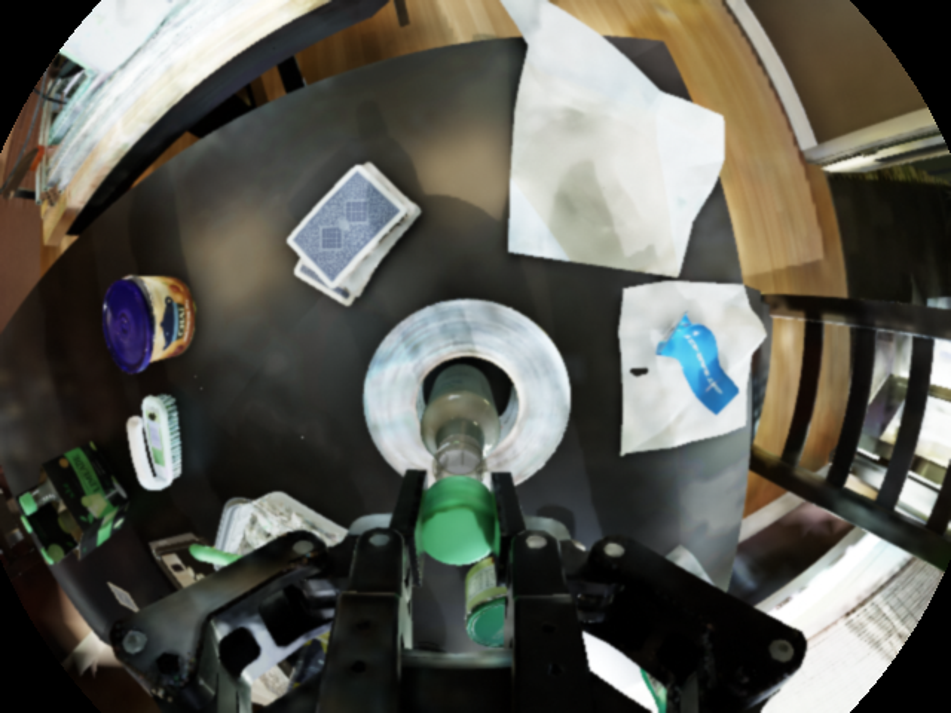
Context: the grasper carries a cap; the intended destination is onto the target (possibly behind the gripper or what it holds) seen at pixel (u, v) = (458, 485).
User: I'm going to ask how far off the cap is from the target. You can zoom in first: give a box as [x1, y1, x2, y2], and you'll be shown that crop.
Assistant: [380, 400, 530, 550]
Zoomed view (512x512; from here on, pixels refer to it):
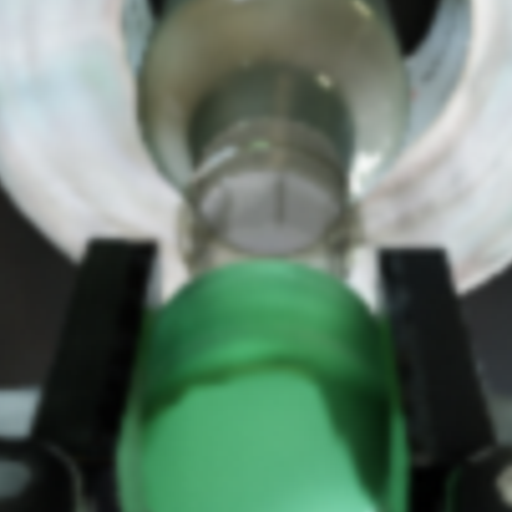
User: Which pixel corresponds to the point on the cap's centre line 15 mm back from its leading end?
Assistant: (266, 448)
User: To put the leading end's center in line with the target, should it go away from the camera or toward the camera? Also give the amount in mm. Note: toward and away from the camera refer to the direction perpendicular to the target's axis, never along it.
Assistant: away, 5.8 mm
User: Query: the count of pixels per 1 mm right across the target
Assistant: 8.1
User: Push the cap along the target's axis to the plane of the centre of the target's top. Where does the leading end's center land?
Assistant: (269, 253)
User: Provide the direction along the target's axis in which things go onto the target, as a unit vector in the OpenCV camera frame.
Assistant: [-0.03, -0.16, 0.99]
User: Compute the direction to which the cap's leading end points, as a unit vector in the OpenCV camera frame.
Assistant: [-0.04, -0.17, 0.98]
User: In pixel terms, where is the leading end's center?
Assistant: (266, 361)
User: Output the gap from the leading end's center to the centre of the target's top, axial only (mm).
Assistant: 24.5 mm
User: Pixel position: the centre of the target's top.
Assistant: (267, 294)
